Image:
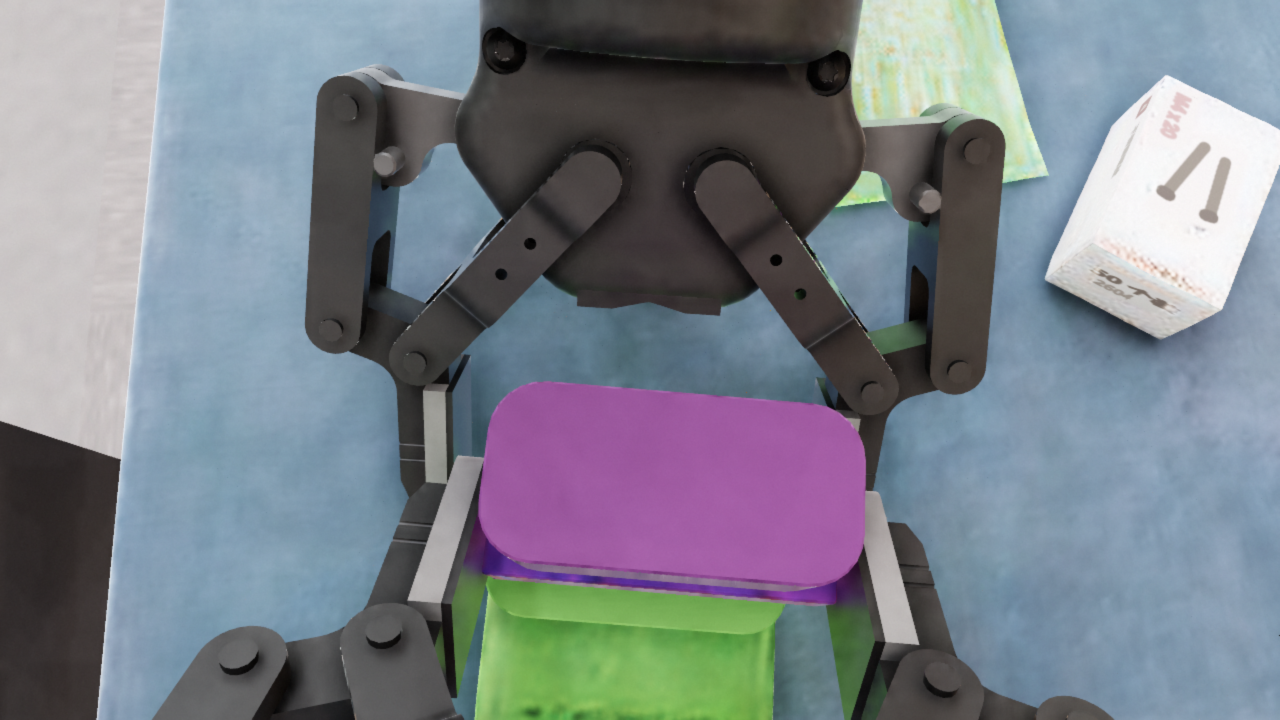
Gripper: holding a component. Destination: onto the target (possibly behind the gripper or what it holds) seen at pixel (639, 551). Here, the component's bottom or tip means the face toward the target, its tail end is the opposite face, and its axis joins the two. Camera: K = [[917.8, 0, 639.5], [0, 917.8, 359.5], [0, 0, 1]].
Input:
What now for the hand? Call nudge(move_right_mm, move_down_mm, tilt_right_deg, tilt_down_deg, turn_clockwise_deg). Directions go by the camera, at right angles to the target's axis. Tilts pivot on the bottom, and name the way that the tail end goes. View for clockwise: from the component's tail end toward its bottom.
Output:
nudge(-4.3, 7.8, 0, 0, 0)

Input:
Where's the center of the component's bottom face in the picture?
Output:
[660, 511]

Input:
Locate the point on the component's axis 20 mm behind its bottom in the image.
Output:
[665, 499]

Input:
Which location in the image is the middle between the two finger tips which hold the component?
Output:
[663, 513]

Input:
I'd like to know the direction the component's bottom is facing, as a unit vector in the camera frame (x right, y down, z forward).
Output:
[-0.02, 0.27, 0.96]

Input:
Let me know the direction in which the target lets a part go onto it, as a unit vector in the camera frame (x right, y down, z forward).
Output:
[-0.03, 0.27, 0.96]

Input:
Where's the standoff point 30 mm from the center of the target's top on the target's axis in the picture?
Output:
[644, 539]

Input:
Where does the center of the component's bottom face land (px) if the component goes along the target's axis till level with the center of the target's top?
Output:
[660, 512]
